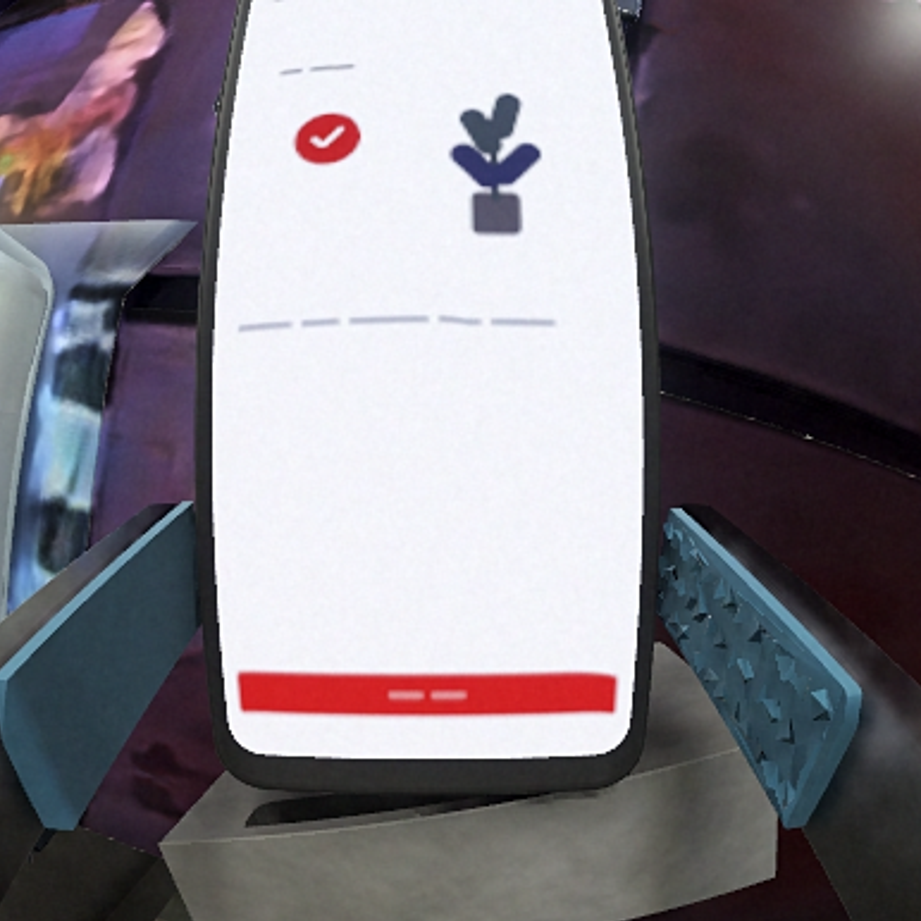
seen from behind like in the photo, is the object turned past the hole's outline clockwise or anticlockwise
anticlockwise
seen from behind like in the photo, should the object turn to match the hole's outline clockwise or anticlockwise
clockwise
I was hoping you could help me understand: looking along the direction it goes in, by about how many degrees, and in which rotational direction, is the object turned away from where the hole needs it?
4° counterclockwise
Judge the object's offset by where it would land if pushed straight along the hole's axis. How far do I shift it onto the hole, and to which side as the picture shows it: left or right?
0.8 mm to the left
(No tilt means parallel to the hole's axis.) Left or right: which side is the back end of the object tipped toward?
Right
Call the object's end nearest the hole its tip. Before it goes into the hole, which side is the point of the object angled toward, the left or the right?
It's angled toward the left.
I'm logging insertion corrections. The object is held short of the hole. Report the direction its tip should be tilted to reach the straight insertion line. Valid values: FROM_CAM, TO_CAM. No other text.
TO_CAM
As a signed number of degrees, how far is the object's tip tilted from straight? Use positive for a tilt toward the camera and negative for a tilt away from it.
-4°
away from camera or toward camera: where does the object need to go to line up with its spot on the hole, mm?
away from camera, 11.7 mm
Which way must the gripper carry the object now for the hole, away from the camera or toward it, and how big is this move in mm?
Away from the camera, 11.7 mm.
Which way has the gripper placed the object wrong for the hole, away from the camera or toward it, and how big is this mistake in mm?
Toward the camera, 11.7 mm.
